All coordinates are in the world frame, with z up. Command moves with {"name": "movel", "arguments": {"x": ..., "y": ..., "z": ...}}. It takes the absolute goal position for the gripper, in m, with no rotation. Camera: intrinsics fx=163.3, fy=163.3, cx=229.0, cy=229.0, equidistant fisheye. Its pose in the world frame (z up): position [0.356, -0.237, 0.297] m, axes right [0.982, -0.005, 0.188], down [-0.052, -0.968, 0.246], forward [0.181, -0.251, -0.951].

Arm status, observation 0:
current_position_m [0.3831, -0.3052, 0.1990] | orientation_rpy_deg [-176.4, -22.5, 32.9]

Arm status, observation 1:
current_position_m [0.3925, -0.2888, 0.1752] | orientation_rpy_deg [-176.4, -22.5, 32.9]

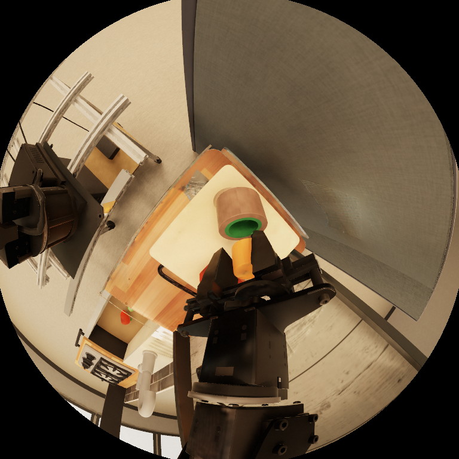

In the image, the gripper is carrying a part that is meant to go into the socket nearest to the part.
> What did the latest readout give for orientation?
[-176.4, -22.5, 32.9]

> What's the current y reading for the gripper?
-0.2888 m

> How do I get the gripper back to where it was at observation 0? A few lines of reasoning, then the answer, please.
Now at [0.3925, -0.2888, 0.1752]
Move by [-0.0094, -0.0164, 0.0238]
x: 0.3925 - 0.0094 = 0.3831
y: -0.2888 - 0.0164 = -0.3052
z: 0.1752 + 0.0238 = 0.1990
=> {"name": "movel", "arguments": {"x": 0.3831, "y": -0.3052, "z": 0.1990}}
